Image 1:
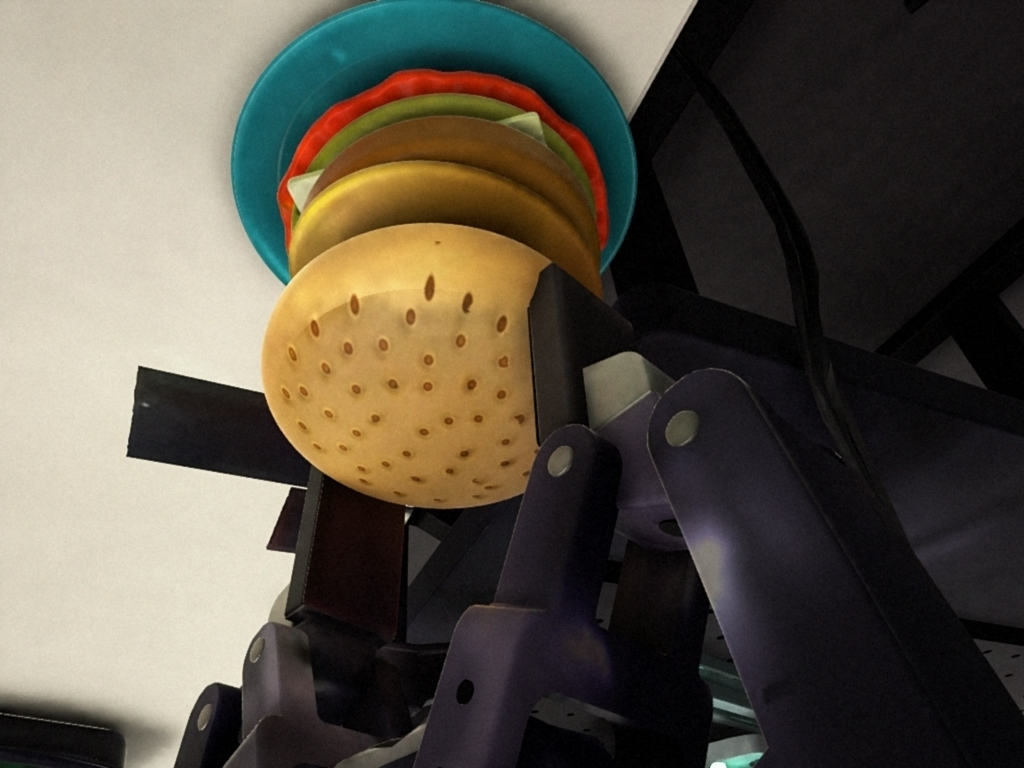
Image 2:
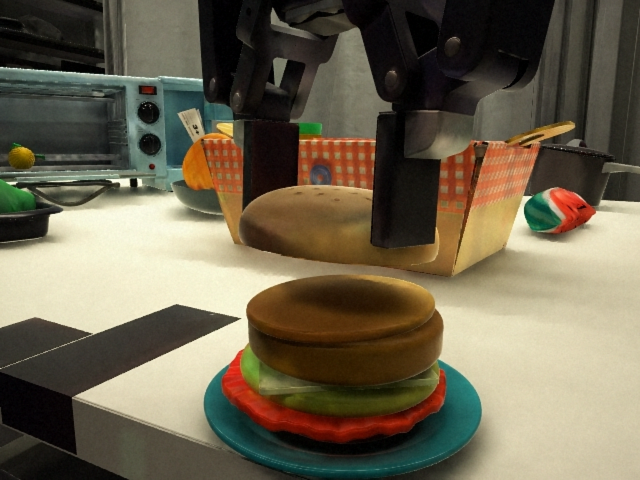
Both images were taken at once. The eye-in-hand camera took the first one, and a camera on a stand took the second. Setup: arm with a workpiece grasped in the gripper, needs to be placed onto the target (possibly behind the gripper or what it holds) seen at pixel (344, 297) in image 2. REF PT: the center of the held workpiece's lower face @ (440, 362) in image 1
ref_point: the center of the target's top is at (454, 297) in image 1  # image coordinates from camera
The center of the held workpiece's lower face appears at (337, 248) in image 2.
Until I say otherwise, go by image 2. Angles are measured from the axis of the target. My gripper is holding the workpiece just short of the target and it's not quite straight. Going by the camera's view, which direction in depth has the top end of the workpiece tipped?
Away from the camera

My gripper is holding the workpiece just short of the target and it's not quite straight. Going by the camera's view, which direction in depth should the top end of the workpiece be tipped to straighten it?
Toward the camera

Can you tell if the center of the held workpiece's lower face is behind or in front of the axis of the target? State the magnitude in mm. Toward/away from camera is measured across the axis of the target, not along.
behind, 3.6 mm

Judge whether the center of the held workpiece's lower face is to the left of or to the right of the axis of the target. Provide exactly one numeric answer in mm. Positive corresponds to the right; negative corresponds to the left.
-2.9

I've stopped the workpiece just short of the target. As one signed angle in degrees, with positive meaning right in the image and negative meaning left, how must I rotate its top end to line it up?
-5°
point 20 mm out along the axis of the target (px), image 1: (456, 363)
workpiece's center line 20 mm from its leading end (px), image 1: (432, 434)
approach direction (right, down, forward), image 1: [-0.07, -0.74, 0.67]
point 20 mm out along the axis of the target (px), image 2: (345, 241)
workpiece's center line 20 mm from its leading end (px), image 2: (342, 191)
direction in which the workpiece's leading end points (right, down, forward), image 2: [-0.09, 0.99, 0.12]
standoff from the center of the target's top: 16.5 mm
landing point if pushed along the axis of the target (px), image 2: (336, 294)
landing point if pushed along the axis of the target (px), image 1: (439, 308)
